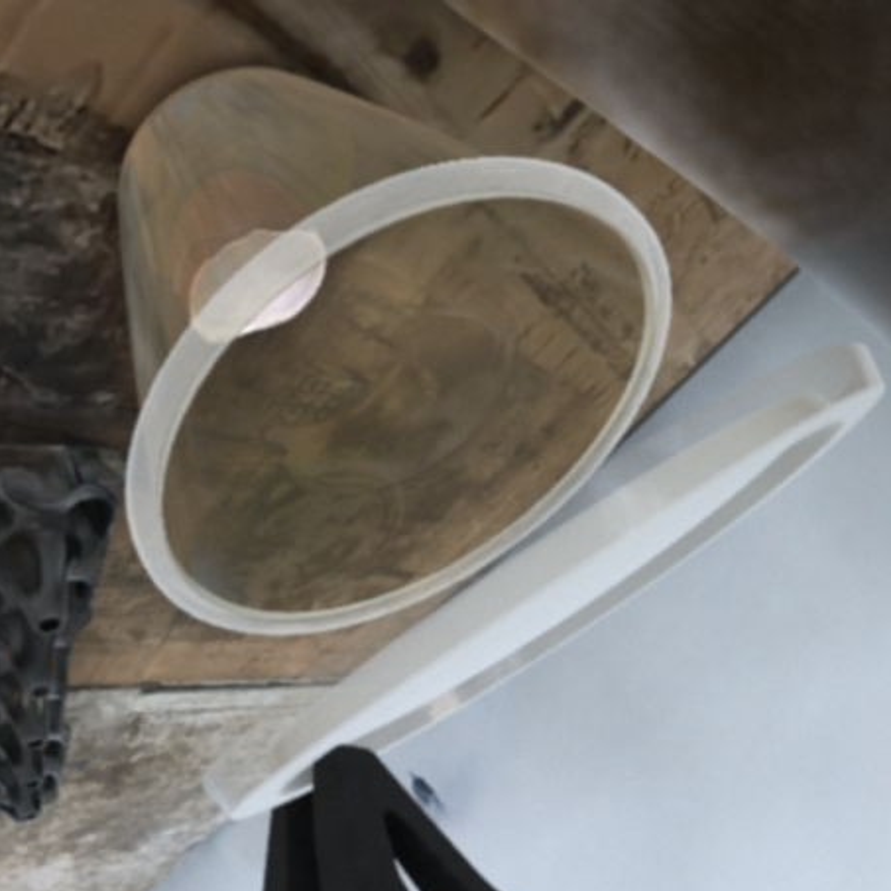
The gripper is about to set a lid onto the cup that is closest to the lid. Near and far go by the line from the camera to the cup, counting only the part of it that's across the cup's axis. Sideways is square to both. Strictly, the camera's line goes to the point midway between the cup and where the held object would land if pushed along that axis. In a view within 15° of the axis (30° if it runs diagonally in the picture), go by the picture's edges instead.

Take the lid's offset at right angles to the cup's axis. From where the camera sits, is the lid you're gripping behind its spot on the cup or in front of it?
In front
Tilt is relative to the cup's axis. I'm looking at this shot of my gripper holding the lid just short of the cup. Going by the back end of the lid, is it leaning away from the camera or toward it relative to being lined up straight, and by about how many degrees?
Away from the camera, 12°
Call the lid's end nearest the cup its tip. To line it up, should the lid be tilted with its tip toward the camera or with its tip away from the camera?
Tilt it 12° with its tip away from the camera.
